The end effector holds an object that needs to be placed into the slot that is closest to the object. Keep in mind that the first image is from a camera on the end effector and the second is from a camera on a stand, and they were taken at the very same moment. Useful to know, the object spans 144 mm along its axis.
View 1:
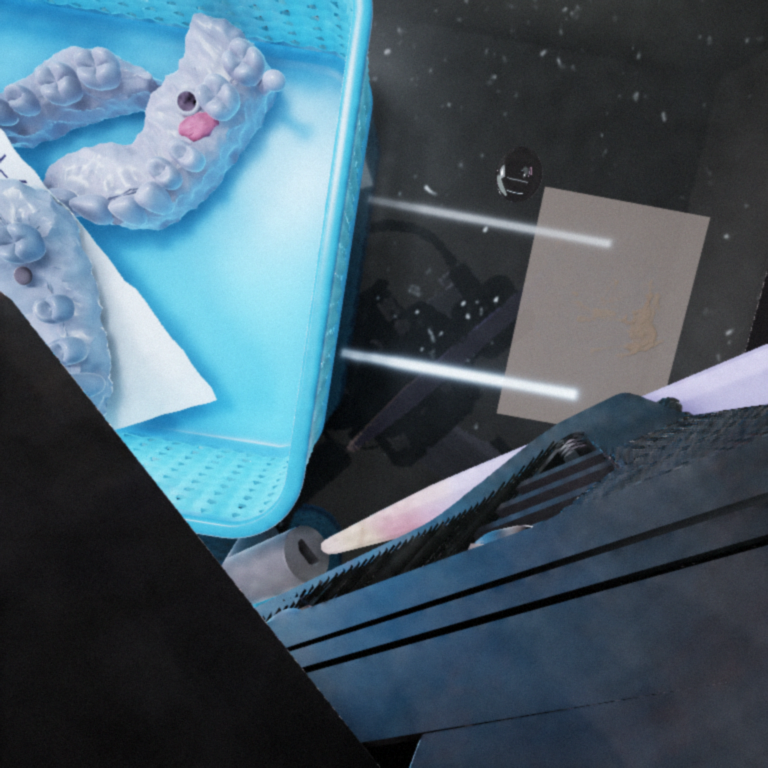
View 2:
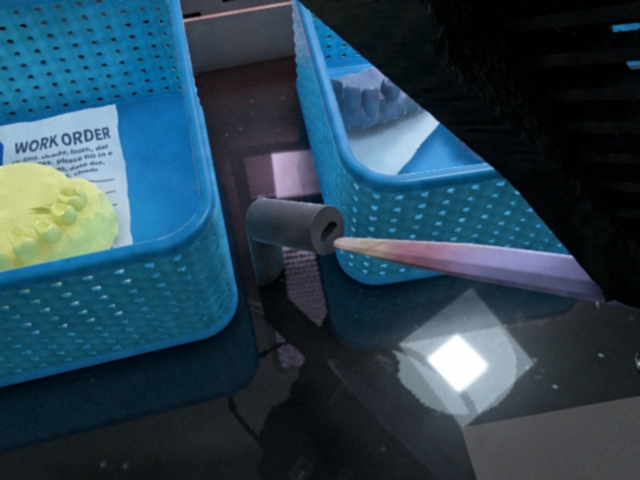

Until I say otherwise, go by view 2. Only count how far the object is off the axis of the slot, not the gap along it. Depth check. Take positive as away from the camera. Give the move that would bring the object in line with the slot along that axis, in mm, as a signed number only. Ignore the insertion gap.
-0.8

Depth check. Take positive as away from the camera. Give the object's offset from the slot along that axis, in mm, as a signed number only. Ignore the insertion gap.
+0.8

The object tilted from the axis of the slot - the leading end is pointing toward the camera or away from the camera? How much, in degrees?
Away, 1°

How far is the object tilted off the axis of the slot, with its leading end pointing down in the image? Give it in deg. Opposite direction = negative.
1

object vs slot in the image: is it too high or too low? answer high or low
low

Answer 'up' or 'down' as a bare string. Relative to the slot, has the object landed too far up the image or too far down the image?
down
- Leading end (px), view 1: (323, 549)
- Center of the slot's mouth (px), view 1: (307, 553)
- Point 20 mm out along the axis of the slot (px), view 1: (361, 531)
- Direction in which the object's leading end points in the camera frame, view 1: [-0.68, 0.41, 0.61]
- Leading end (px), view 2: (334, 241)
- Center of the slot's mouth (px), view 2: (328, 230)
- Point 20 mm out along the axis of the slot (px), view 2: (383, 239)
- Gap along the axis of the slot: 2.7 mm
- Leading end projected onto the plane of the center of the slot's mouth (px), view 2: (328, 240)
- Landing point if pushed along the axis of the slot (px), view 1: (316, 552)
